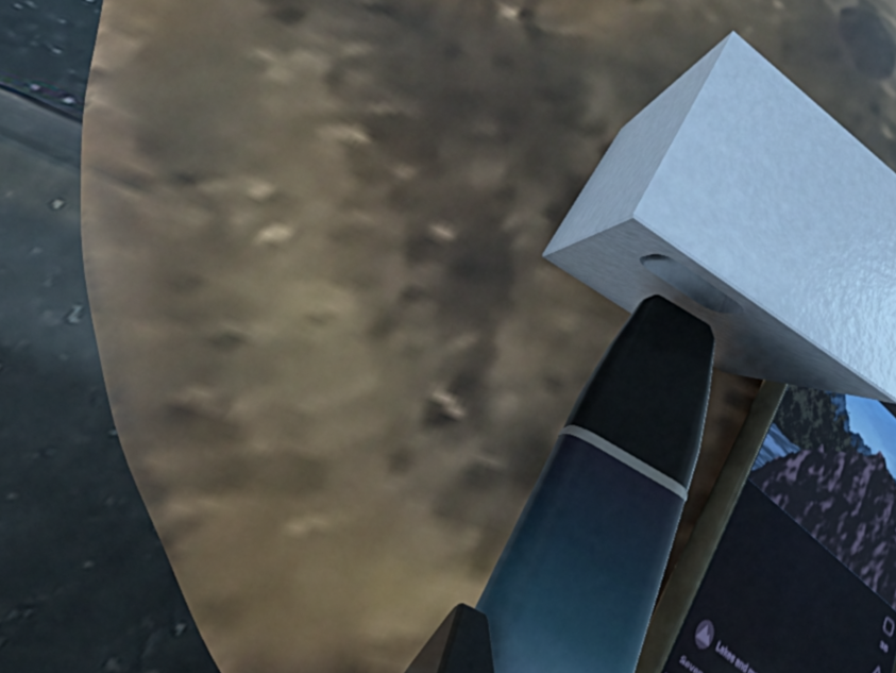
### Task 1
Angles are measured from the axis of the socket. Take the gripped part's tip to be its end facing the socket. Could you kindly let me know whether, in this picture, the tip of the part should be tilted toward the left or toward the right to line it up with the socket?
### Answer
The tip should be tilted toward the right.
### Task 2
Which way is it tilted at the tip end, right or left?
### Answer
left
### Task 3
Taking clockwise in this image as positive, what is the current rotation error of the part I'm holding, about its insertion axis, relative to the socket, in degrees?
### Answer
-12°
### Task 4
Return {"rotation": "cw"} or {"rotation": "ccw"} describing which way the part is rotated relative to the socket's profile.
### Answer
{"rotation": "ccw"}
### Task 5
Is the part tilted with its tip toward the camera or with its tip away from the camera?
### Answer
It's tilted 11° with its tip away from the camera.
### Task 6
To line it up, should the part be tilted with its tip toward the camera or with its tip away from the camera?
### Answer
Tilt it 11° with its tip toward the camera.
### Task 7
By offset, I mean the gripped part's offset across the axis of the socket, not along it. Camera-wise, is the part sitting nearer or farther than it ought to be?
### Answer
farther
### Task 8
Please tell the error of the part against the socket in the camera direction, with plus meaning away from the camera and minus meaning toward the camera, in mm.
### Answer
+2.4 mm
